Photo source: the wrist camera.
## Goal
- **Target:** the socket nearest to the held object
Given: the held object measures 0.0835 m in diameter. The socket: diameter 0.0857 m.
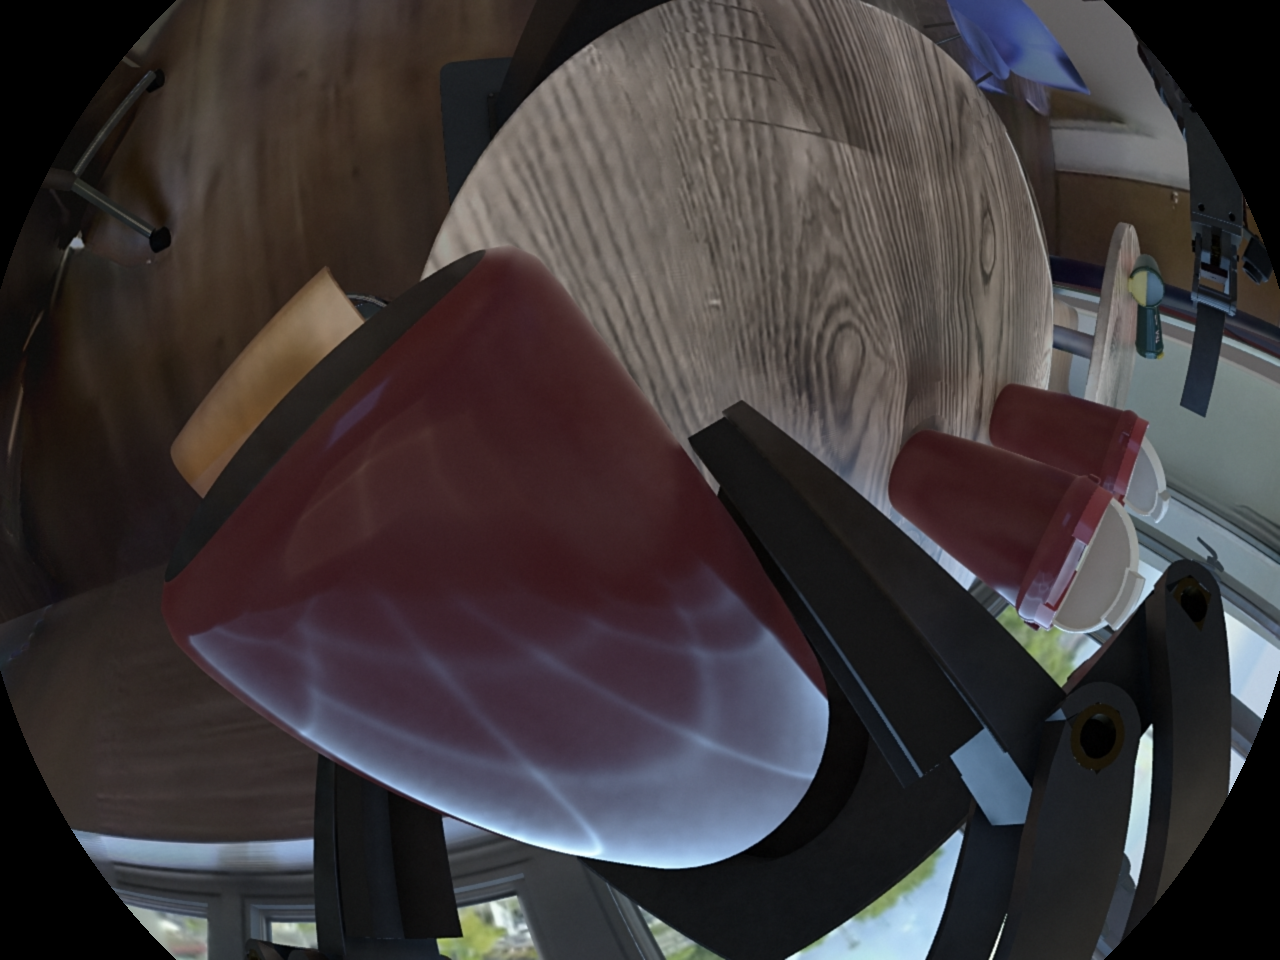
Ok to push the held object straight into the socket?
No. Tilt the held object's tail end 7 degrees down in the image and 12 degrees farther from the camera, pivoting on its leading end. Shift the held object 3.7 mm closer to the camera. Then guide it straight in.
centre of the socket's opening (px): [735, 736]
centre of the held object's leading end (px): [671, 718]
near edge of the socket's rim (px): [863, 765]
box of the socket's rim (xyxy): [630, 613, 868, 866]
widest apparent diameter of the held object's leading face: 296 px
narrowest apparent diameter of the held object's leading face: 266 px
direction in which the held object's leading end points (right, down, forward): [0.41, 0.66, 0.63]
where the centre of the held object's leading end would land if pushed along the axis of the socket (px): [725, 734]
